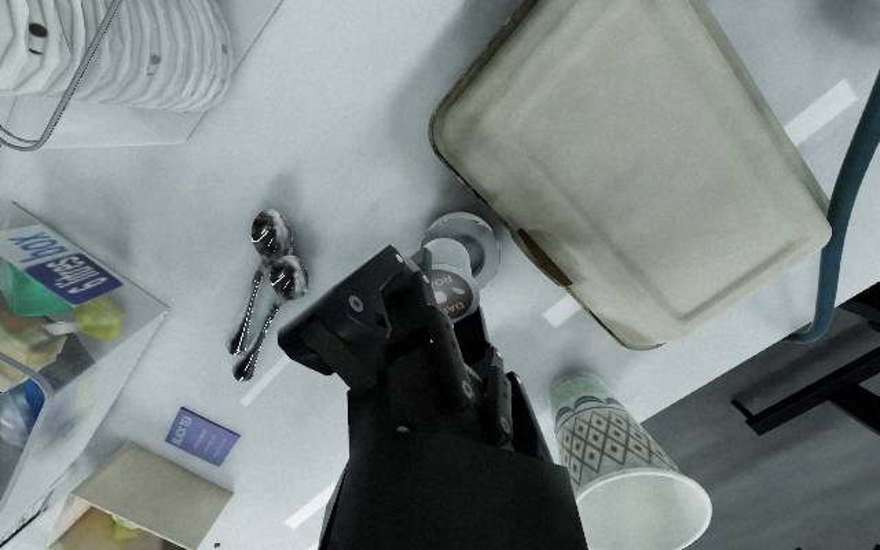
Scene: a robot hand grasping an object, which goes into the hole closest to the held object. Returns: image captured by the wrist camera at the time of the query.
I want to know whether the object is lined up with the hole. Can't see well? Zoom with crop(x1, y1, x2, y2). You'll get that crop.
crop(380, 180, 530, 330)
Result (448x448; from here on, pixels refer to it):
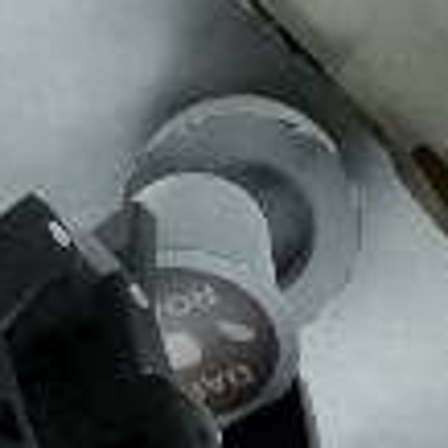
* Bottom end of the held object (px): (194, 236)
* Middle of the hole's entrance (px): (238, 234)
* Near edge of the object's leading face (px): (198, 171)
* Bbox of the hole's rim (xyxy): [162, 159, 315, 304]
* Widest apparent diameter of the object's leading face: 147 px
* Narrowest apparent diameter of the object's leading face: 122 px
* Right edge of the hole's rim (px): (316, 239)
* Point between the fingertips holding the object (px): (189, 316)
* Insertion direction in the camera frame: [0.06, -0.36, 0.93]
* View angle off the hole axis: 18.1°
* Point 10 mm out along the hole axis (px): (238, 246)

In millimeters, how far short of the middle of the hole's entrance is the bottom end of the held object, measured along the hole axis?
Can't tell exactly from this far: about 0 to 10 mm. A closer look would help.
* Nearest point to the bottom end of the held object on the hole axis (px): (238, 241)
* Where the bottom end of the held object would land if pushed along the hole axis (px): (195, 229)
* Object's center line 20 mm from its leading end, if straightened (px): (190, 263)

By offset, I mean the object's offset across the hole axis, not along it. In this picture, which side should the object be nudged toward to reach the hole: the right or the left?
It should be nudged toward the right.

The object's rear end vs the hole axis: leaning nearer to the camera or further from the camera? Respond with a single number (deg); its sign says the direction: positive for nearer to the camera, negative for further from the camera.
-14.4

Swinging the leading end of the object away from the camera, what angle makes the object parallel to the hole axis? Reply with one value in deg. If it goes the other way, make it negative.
+14.4
